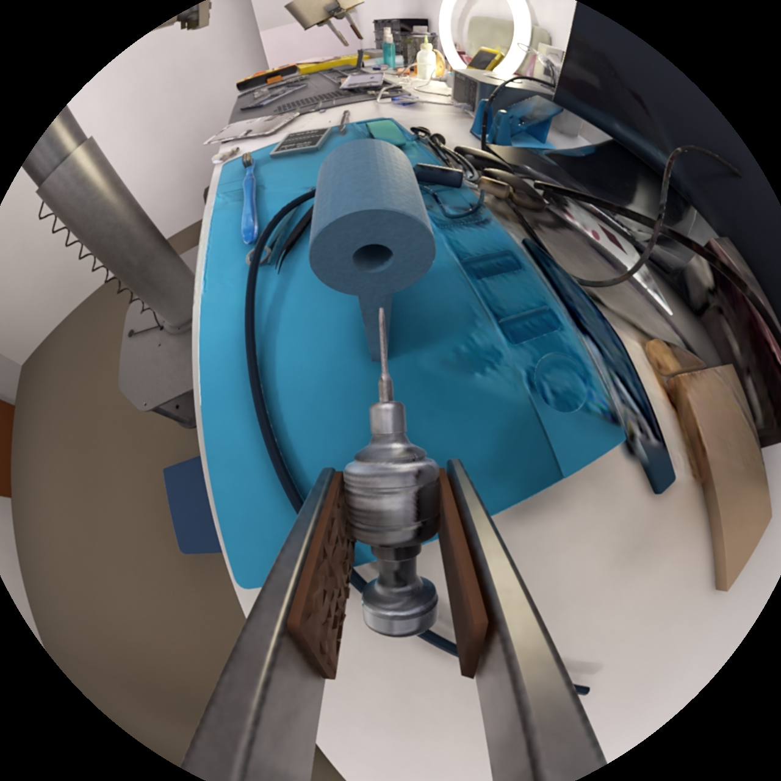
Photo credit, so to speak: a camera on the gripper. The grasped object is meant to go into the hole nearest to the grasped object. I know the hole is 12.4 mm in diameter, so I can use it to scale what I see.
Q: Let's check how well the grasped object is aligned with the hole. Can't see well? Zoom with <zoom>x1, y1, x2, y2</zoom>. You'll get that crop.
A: <zoom>260, 170, 490, 400</zoom>
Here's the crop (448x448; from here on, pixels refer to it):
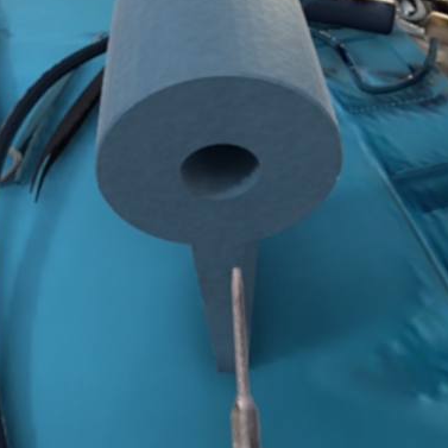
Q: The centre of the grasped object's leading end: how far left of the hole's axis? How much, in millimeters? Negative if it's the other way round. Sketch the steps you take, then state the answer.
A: Leading end at (236, 267), hole at (220, 172)
Gap along the axis ≈ 15.3 mm
Pushed straight in, it lands at (228, 189)
Its miss has a component of 6.7 px right
Scale that way ≈ 6.52 px/mm
Offset = 6.7 / 6.52 = 1.0 mm
So: -1.0
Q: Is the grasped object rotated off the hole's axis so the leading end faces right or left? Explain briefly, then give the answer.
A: Leading end at (236, 267)
20 mm back along its center line: (244, 405)
If it were straight, that would be at (249, 396)
The difference has a component of 6.2 px left
At about 7.61 px/mm, that's 6.2 / 7.61 = 0.8 mm
Its back end leans asin(0.8 / 20) = 2° that way, so its leading end points right
So: Right
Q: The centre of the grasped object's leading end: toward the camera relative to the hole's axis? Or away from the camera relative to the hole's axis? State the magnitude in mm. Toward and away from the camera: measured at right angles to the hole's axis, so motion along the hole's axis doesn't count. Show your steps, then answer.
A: Leading end at (236, 267), hole at (220, 172)
Gap along the axis ≈ 15.3 mm
Pushed straight in, it lands at (228, 189)
Its miss has a component of 17.5 px away from the camera
Scale that way ≈ 4.37 px/mm
Offset = 17.5 / 4.37 = 4.0 mm
So: 4.0 mm away
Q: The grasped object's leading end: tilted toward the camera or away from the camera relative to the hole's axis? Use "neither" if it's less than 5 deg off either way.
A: Toward
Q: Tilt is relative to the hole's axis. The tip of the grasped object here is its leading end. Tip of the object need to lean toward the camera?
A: No
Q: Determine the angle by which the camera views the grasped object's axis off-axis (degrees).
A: 69
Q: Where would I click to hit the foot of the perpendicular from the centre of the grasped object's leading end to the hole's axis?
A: (227, 251)
